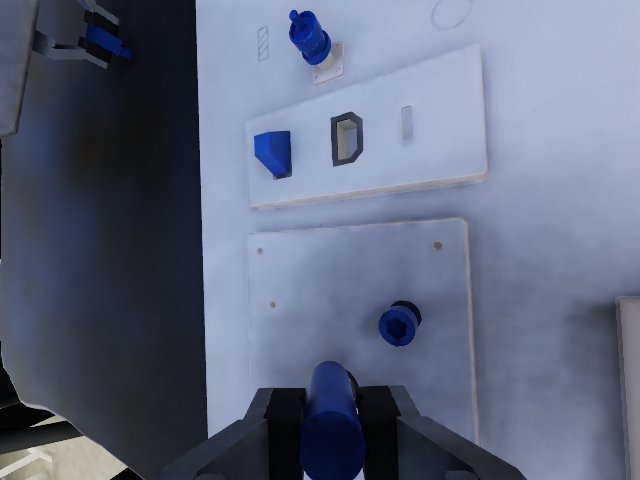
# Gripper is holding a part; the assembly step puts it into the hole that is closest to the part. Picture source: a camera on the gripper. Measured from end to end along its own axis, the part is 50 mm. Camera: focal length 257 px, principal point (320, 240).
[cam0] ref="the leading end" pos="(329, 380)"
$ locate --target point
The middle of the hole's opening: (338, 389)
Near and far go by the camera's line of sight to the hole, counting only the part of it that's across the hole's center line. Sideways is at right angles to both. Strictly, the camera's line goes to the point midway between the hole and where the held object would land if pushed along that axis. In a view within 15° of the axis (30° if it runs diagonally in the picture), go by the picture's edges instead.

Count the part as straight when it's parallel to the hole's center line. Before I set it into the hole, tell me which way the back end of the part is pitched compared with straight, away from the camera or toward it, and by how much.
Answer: Toward the camera by 25°

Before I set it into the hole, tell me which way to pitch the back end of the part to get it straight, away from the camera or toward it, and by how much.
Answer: Away from the camera by 25°

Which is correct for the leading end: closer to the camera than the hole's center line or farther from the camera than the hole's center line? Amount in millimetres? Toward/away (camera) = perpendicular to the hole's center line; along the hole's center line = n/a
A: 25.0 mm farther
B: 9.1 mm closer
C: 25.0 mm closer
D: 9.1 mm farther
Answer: B

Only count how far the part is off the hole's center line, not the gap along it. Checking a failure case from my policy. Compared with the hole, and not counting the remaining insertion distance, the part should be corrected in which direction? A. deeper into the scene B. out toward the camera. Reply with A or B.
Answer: A

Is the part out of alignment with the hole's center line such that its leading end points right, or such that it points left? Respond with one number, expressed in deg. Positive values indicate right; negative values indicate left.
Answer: -13

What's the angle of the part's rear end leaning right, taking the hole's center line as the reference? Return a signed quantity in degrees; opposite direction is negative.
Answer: 13
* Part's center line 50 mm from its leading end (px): (331, 449)
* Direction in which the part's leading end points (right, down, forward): [0.03, 0.21, 0.98]
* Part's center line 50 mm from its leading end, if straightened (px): (246, 475)
